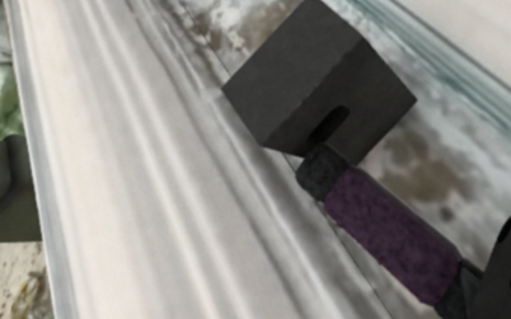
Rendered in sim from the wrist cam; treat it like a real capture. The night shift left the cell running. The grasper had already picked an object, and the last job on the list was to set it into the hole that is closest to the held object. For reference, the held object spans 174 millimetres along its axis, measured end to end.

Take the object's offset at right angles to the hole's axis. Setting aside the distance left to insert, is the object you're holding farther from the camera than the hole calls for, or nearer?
Farther

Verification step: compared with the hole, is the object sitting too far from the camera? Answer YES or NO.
YES

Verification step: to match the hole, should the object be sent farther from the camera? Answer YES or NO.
NO

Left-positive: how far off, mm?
13.8 mm

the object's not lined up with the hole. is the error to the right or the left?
to the left

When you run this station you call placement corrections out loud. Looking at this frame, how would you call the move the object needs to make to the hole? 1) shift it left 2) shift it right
2

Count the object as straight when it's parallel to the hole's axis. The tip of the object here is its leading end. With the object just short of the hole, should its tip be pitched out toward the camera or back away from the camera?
Back away from the camera

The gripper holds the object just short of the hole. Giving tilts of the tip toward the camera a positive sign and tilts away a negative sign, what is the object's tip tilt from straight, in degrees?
+8°

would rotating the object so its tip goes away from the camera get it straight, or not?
yes

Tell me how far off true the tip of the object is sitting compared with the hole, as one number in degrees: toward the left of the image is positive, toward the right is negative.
10°

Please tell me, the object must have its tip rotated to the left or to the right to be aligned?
To the right.
